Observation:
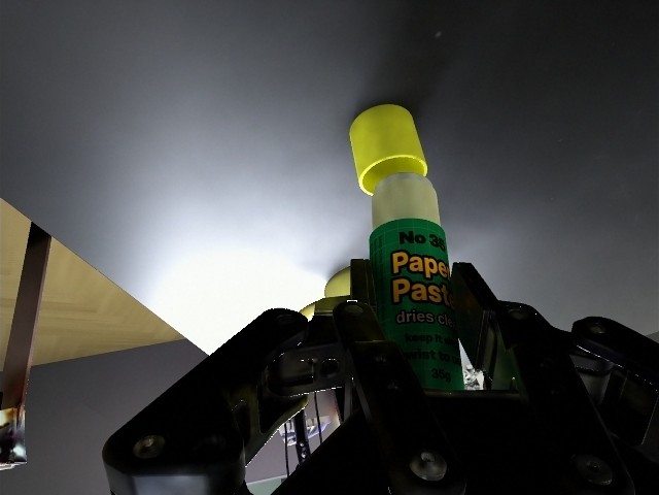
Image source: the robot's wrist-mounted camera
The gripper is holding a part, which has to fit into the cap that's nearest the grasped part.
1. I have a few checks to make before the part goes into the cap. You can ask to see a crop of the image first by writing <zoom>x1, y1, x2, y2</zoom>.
<zoom>280, 100, 600, 420</zoom>
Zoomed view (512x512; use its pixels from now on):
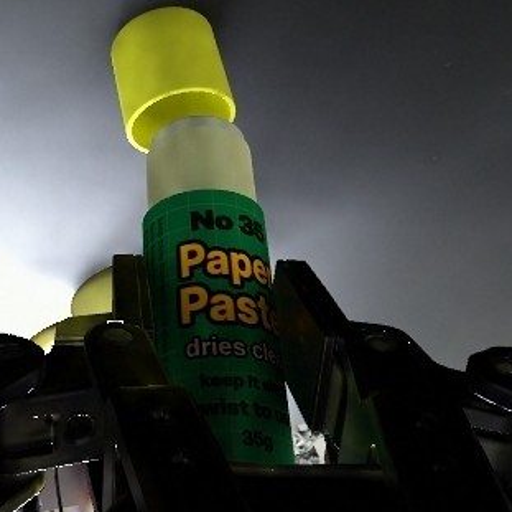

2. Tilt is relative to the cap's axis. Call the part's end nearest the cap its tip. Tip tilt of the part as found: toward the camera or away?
As found, the tip is tilted 6° away from the camera.

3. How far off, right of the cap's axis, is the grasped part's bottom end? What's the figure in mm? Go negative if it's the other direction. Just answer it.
2.6

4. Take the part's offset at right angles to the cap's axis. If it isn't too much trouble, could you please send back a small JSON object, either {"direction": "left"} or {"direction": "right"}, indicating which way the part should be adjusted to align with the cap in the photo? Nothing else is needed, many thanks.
{"direction": "left"}

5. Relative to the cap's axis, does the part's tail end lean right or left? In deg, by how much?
8° left

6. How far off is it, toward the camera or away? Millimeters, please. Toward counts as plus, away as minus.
+2.7 mm

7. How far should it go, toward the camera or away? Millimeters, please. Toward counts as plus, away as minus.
-2.7 mm

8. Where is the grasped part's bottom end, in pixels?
[196, 144]

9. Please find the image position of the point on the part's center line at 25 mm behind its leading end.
[202, 224]

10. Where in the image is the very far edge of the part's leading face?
[202, 171]

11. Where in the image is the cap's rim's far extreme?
[187, 149]

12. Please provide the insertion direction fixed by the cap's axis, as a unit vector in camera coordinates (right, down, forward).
[-0.14, -0.88, 0.45]

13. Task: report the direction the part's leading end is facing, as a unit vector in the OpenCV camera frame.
[0.03, -0.86, 0.52]

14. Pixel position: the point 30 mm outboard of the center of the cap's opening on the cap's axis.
[204, 218]

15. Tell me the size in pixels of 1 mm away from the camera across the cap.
2.1

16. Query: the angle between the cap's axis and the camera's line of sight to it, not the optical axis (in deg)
56

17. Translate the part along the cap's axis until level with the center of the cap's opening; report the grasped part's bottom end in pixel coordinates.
[189, 115]

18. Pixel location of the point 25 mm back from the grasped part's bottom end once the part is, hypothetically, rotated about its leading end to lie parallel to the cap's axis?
[217, 227]
